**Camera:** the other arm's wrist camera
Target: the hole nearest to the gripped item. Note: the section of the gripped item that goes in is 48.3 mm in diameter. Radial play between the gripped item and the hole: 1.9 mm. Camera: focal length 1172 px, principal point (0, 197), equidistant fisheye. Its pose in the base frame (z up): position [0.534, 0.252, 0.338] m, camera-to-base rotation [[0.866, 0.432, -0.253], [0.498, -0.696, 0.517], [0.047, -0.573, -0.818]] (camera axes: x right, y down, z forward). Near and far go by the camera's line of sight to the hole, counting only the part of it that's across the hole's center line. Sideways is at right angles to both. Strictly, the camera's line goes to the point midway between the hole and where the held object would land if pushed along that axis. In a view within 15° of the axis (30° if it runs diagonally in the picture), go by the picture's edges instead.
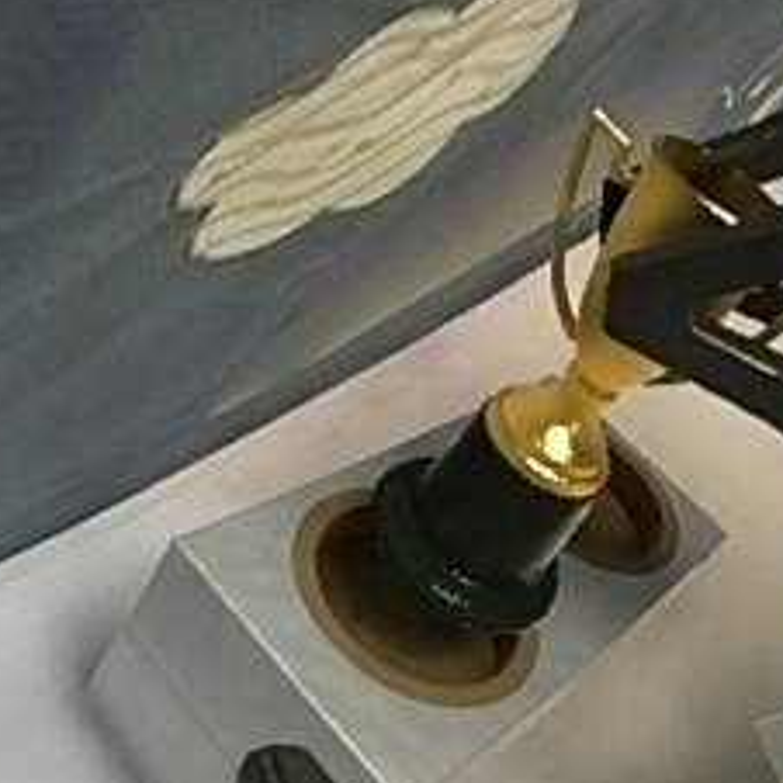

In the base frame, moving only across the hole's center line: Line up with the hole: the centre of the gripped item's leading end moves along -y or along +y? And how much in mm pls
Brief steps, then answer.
Move right ≈ -1.8 mm, along [0.96, -0.25, 0.12]
Move to the far side ≈ -3.8 mm, along [0.28, 0.87, -0.41]
y: -1.8 × -0.25 + -3.8 × 0.87 = -2.9 mm
=> -y, 2.9 mm
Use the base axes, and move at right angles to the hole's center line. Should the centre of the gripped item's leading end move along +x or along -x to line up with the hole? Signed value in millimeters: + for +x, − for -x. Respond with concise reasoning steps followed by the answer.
Move right ≈ -1.8 mm, along [0.96, -0.25, 0.12]
Move to the far side ≈ -3.8 mm, along [0.28, 0.87, -0.41]
x: -1.8 × 0.96 + -3.8 × 0.28 = -2.8 mm
=> -2.8
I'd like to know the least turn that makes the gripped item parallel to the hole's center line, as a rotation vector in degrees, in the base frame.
[0, -2, 1]
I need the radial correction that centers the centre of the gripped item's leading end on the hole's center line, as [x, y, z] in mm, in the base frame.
[-2.8, -2.8, 1.3]
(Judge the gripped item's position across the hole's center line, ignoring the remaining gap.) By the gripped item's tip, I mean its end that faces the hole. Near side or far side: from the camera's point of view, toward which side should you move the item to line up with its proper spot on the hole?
Near side
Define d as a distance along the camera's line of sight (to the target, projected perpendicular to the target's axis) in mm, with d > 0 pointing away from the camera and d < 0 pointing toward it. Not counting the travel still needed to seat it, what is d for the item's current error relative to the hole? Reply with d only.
3.8
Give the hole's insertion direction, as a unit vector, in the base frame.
[0.00, -0.43, -0.90]
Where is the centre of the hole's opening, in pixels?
(420, 591)
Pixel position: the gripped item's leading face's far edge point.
(501, 493)
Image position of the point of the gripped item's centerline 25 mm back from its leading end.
(528, 465)
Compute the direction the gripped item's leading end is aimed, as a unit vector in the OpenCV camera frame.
[-0.29, 0.80, 0.53]
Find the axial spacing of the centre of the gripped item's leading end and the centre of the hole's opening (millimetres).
14.7 mm
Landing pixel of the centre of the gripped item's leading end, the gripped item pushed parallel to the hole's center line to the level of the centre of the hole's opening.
(433, 587)
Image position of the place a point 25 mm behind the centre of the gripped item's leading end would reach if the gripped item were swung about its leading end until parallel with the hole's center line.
(524, 462)
